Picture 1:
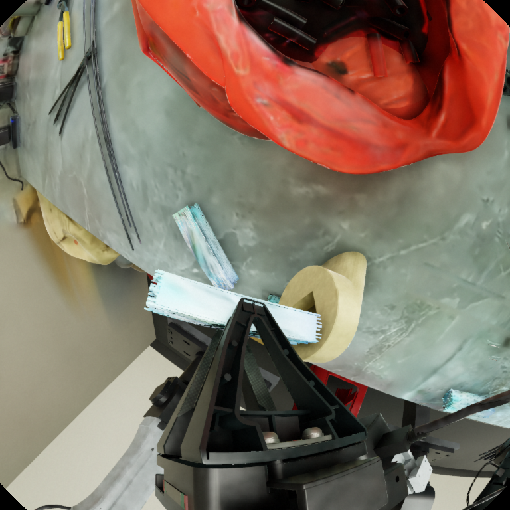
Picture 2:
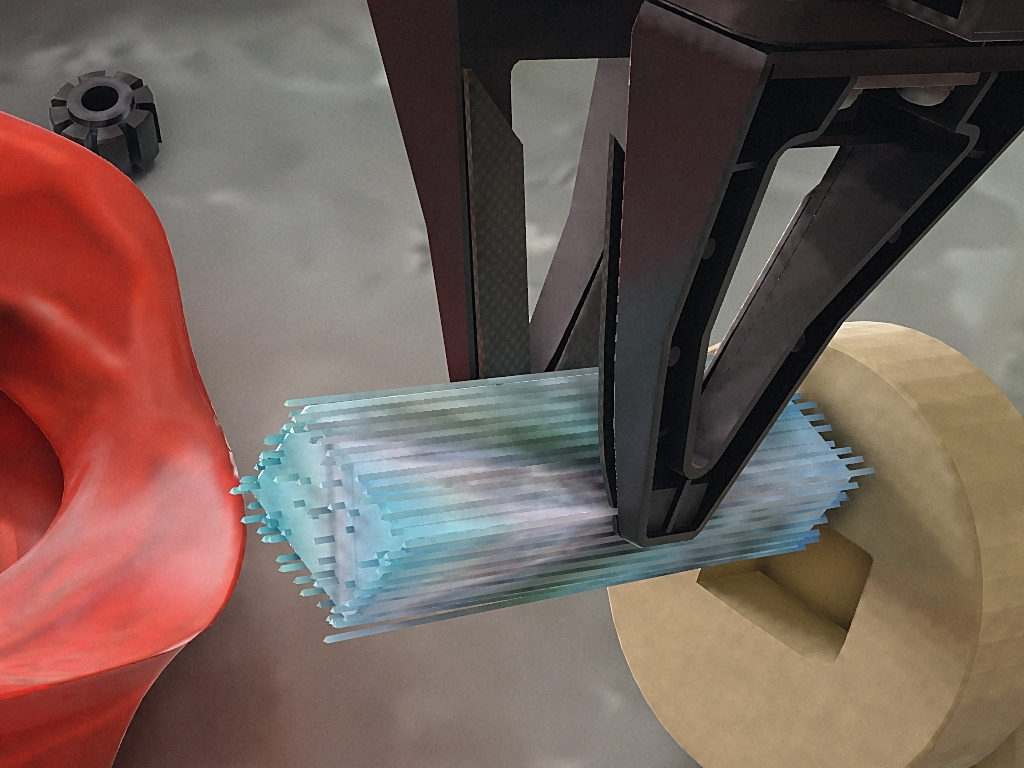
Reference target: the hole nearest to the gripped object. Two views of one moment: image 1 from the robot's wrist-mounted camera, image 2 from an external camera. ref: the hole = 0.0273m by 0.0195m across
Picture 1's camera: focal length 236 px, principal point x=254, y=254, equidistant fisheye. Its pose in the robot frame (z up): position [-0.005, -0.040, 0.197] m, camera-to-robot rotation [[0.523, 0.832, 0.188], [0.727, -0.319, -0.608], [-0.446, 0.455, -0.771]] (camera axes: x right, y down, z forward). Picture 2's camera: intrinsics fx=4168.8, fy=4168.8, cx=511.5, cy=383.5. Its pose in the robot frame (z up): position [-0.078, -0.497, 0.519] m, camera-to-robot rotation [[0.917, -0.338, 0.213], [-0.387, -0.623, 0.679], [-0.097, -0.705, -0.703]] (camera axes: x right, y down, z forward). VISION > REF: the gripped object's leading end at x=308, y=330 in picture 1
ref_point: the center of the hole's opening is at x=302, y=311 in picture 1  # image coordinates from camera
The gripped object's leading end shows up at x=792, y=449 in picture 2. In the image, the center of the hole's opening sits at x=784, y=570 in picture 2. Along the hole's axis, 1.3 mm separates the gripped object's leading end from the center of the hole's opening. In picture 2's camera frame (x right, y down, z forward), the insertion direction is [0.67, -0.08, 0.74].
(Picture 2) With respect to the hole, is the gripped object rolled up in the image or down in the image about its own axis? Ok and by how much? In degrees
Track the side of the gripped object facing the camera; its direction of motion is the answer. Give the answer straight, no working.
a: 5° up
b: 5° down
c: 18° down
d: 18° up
c
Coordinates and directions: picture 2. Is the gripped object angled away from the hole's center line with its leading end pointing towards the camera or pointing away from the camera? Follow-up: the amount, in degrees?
1° away
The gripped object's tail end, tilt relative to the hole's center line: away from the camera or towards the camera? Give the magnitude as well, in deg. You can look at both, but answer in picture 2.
1° towards
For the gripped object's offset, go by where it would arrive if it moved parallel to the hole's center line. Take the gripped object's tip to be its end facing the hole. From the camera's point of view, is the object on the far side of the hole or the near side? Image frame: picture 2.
The near side
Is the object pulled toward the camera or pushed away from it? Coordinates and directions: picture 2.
pulled
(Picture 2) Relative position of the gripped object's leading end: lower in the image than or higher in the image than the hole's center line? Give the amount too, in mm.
16.7 mm higher
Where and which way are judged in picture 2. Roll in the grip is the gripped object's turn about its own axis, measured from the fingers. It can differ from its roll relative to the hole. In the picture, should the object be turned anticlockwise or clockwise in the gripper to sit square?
anticlockwise
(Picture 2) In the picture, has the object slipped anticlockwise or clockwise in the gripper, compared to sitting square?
clockwise
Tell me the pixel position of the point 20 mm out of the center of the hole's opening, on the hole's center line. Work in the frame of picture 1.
x=278, y=305
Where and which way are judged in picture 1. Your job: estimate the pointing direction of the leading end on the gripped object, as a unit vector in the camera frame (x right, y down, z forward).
[0.87, 0.32, 0.38]
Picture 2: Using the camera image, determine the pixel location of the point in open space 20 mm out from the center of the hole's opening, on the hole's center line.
x=694, y=586
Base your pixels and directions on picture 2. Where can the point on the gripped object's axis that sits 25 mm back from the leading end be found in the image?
x=681, y=465
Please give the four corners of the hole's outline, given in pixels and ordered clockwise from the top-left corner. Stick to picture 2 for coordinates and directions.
x=736, y=465, x=876, y=556, x=831, y=676, x=695, y=583
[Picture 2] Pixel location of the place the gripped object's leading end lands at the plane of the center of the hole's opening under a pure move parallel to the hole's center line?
x=798, y=449
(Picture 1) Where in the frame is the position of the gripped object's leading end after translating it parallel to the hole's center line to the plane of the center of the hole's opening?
x=310, y=331
